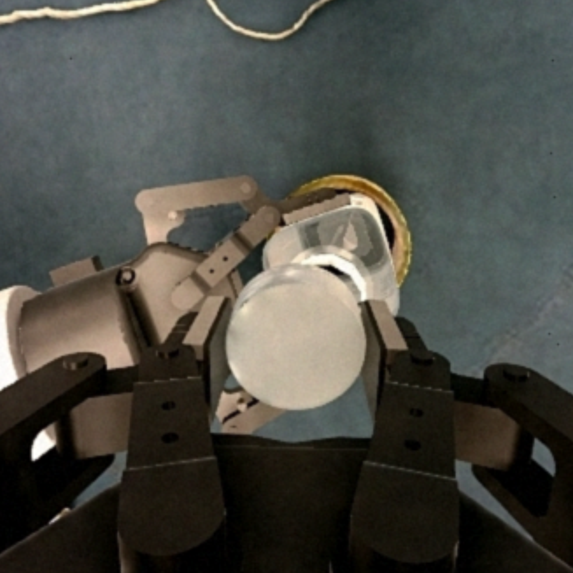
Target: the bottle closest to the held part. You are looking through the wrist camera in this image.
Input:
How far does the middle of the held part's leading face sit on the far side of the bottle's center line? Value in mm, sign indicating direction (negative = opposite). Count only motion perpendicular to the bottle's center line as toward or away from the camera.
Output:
-3
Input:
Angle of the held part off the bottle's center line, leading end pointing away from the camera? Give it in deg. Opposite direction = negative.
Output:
-2
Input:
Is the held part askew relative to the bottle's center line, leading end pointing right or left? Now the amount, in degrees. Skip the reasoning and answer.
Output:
left, 8°
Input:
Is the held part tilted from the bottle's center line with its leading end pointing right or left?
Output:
left
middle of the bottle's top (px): (322, 303)
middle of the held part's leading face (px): (296, 324)
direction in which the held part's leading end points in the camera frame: [0.03, -0.28, 0.96]
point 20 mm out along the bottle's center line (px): (317, 319)
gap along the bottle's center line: 41 mm
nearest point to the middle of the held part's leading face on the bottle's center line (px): (310, 338)
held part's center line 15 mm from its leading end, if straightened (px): (289, 340)
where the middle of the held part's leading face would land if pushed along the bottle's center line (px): (310, 292)
